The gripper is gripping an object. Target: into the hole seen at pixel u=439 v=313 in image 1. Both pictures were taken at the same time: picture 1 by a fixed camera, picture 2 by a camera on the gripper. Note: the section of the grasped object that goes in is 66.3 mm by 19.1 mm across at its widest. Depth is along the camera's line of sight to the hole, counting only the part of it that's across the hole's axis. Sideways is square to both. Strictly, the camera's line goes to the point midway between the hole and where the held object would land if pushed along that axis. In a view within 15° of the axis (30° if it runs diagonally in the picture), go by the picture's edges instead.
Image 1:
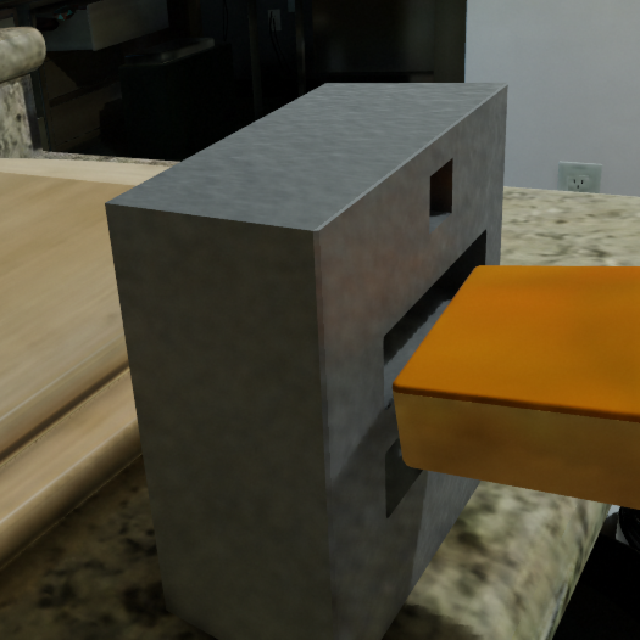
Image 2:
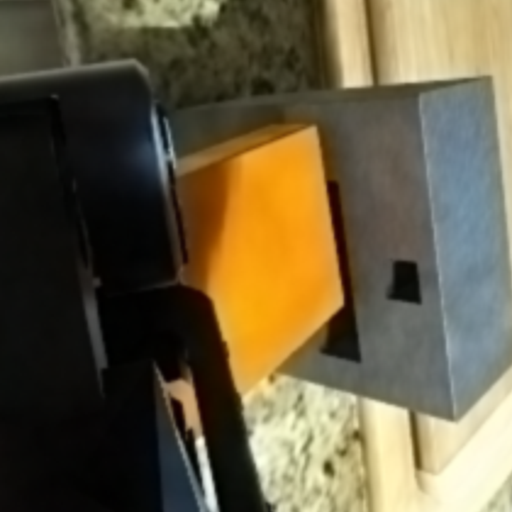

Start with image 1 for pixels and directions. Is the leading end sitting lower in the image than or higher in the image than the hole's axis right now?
lower

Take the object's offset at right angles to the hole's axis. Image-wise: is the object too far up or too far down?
Too far down

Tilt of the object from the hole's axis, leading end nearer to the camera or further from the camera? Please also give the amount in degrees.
0.0°

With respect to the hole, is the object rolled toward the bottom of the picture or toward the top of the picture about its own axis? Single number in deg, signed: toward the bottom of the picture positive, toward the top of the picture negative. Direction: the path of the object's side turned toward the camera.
-2.0

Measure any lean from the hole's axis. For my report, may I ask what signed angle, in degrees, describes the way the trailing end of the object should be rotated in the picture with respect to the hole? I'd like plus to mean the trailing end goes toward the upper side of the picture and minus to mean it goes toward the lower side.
-8.6°

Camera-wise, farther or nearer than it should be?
Nearer

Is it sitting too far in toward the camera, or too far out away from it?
Too far in toward the camera

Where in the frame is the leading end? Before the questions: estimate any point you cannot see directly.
(440, 354)

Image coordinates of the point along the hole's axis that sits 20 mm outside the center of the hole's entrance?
(529, 330)

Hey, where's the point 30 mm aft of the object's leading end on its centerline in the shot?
(601, 367)

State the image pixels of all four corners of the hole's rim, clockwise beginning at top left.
(486, 228), (484, 294), (384, 413), (383, 337)

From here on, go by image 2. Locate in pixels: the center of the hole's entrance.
(328, 270)

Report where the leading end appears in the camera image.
(309, 215)

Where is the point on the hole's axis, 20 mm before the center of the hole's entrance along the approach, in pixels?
(290, 290)

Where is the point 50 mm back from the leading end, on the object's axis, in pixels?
(214, 275)

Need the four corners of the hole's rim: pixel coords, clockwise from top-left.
(294, 179), (337, 180), (361, 363), (319, 353)

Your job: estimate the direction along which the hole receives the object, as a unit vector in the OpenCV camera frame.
[0.61, -0.18, 0.77]

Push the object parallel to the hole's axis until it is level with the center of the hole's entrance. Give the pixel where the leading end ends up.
(324, 208)

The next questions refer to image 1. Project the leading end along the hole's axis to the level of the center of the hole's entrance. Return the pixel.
(402, 346)
